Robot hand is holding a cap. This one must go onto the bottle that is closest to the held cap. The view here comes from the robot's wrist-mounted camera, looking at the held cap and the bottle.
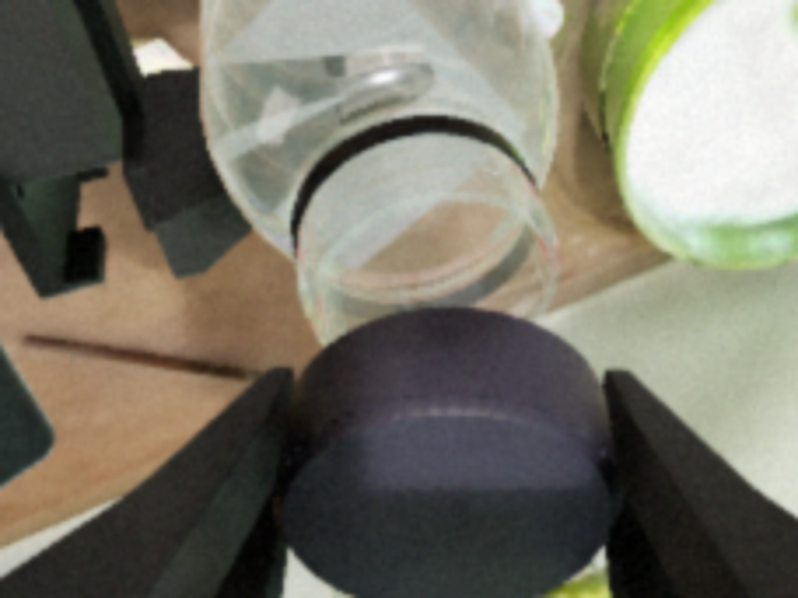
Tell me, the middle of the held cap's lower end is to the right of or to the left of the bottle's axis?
Left
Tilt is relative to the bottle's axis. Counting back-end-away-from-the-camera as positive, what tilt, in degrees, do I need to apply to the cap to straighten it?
5 degrees
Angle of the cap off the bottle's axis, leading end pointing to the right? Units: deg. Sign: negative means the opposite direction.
11
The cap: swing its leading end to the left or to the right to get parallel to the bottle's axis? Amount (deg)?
11 degrees left
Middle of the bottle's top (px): (437, 293)
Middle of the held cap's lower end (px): (448, 423)
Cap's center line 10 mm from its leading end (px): (448, 493)
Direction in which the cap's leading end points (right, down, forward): [-0.03, -0.57, 0.82]
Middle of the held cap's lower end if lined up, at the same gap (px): (472, 420)
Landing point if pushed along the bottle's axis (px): (416, 294)
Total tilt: 12 degrees
